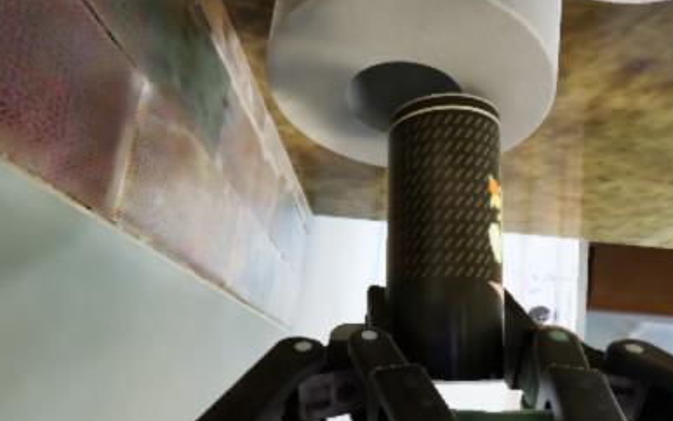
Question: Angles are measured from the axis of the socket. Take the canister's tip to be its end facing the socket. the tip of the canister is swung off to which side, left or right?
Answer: left
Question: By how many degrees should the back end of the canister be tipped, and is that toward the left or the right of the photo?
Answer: 7°, toward the left.
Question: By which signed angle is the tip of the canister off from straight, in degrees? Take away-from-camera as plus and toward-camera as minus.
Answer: -4°
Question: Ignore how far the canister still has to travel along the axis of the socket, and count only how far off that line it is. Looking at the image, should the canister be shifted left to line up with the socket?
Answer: Yes
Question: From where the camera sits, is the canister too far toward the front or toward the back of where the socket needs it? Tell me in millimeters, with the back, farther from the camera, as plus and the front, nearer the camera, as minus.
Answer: +5.8 mm
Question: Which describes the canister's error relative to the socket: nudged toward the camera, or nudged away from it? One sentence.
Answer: It's nudged away from the camera.
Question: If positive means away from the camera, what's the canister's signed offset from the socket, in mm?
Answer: +5.8 mm
